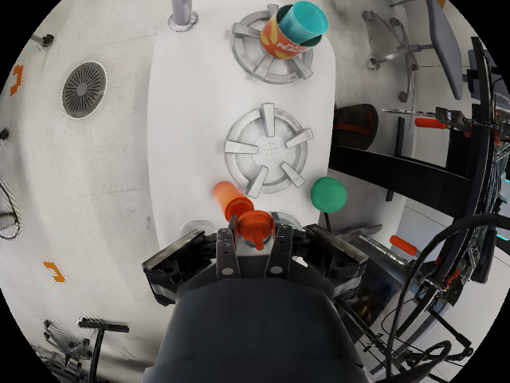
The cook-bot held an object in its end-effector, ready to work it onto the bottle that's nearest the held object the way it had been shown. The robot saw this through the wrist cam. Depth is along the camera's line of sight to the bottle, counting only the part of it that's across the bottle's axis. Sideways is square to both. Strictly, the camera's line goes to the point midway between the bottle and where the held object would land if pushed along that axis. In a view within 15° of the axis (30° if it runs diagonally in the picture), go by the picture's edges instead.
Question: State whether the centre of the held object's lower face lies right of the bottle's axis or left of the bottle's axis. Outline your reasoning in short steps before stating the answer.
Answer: Leading end at (254, 223), bottle at (240, 213)
Gap along the axis ≈ 30.9 mm
Pushed straight on, it lands at (246, 210)
Its miss has a component of 6.0 px right
Scale that way ≈ 0.91 px/mm
Offset = 6.0 / 0.91 = 6.6 mm
Answer: right
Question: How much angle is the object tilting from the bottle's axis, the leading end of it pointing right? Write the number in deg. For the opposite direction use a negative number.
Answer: 18
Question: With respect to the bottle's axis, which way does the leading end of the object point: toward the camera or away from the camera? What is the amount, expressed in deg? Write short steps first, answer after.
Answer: Leading end at (254, 223)
30 mm back along its center line: (258, 248)
If it were straight, that would be at (265, 239)
The difference has a component of 4.6 px away from the camera
At about 0.91 px/mm, that's 4.6 / 0.91 = 5.1 mm
Its tail end leans asin(5.1 / 30) = 10° that way, so its leading end points toward the camera
Answer: toward, 10°
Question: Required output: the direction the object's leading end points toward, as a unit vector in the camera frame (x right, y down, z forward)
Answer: [-0.09, -0.59, 0.80]
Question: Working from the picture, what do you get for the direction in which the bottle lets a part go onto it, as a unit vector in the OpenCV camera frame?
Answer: [-0.31, -0.32, 0.90]
